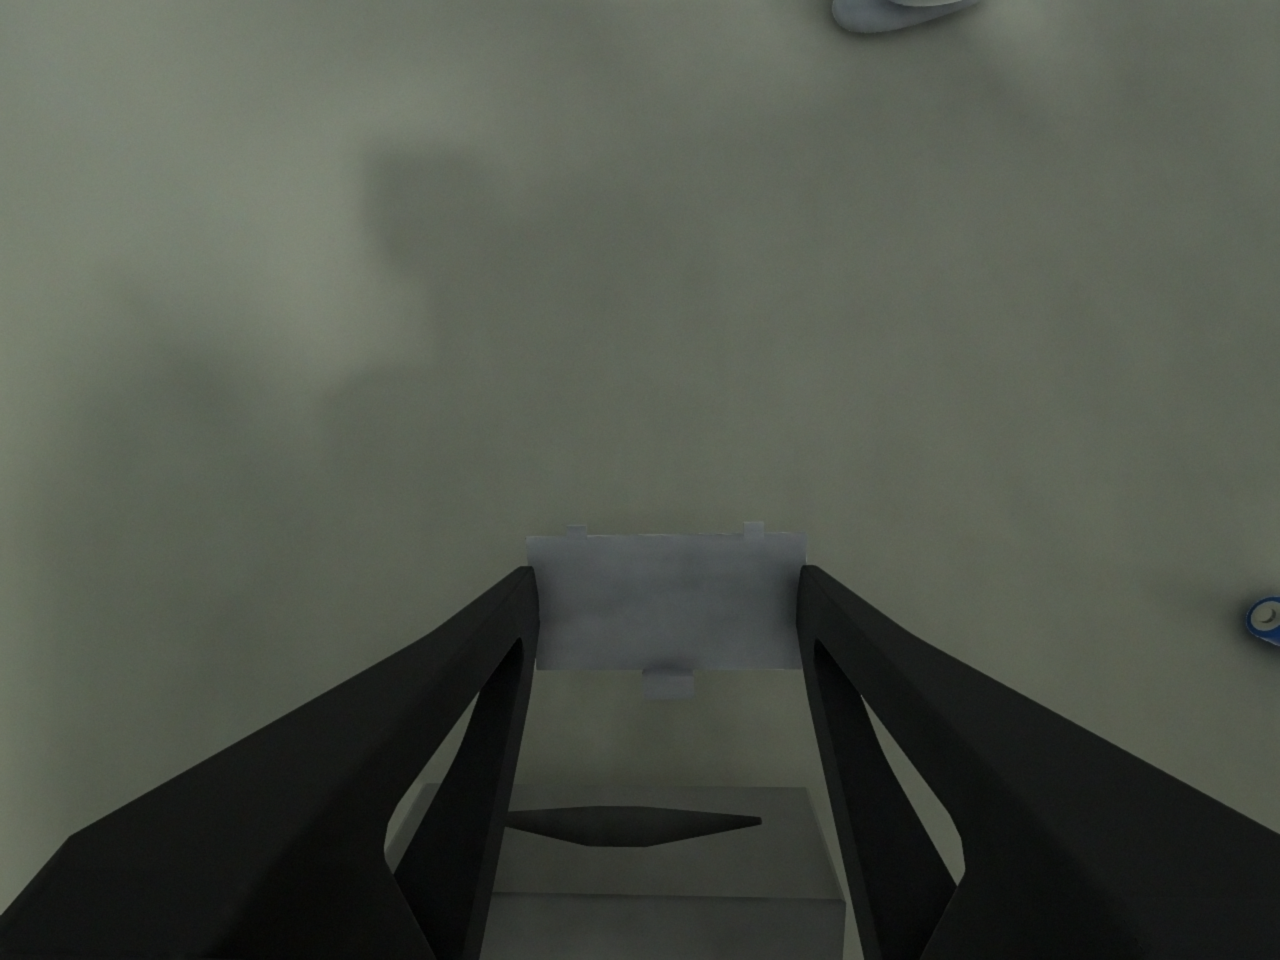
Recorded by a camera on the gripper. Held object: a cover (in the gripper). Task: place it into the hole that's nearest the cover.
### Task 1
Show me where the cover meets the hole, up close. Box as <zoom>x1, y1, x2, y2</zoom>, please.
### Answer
<zoom>360, 360, 960, 960</zoom>
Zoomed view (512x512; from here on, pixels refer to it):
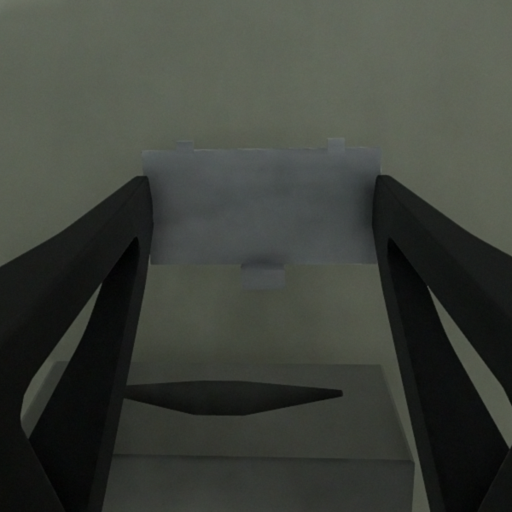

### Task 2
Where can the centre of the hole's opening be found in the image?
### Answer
[220, 397]

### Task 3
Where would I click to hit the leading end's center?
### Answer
[263, 284]

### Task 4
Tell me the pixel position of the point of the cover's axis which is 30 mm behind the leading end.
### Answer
[260, 174]

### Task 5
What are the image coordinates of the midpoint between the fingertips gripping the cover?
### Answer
[261, 194]

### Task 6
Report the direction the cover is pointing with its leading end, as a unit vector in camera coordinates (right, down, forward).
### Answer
[0.03, 0.97, 0.22]

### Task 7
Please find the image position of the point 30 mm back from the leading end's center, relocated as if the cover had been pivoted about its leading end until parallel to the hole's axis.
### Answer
[261, 174]

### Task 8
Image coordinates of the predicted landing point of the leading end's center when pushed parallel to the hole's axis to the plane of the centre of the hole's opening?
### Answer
[264, 381]

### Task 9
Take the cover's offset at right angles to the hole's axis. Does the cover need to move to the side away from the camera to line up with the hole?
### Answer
No

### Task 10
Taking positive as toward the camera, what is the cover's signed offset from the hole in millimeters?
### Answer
-5 mm

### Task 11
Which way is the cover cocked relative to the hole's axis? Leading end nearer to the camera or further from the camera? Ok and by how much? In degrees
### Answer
further, 1°
